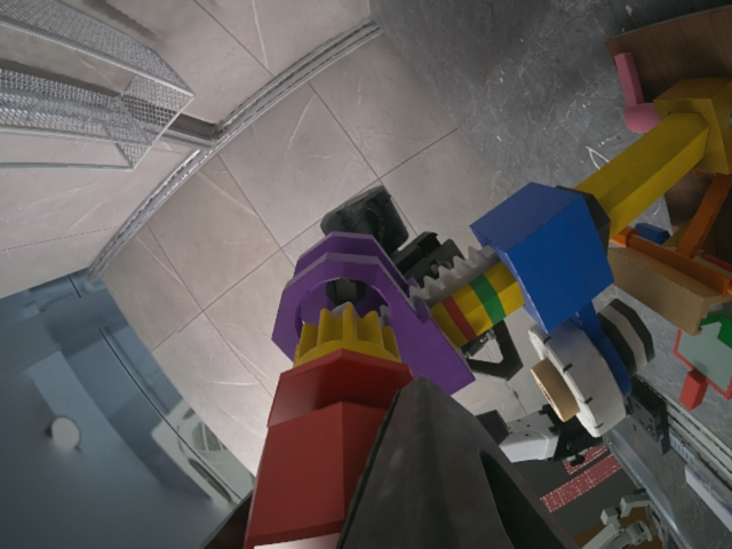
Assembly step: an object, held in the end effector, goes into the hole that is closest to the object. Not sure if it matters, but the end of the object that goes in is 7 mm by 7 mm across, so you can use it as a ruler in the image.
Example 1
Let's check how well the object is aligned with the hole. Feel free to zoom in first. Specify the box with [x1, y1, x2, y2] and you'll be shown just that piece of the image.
[280, 230, 410, 360]
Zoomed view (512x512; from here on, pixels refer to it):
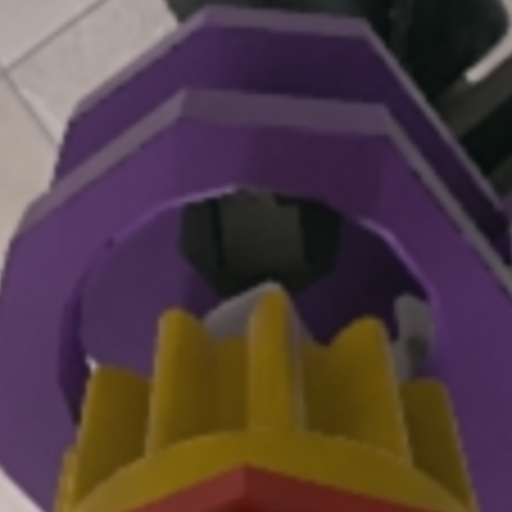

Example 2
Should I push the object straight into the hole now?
No. Turn the object 20.6° clockwise, as seen from its tail end. Then guide it straight in.
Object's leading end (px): [260, 312]
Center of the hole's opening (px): [260, 229]
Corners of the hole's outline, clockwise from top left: [214, 195], [297, 188], [305, 263], [224, 270]
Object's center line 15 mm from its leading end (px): [262, 406]
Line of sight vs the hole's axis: 22.2°
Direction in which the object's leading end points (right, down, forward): [-0.06, -0.37, 0.93]
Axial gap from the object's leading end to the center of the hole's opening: 17.3 mm
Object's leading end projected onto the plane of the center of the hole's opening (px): [263, 233]
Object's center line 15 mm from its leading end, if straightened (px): [255, 400]
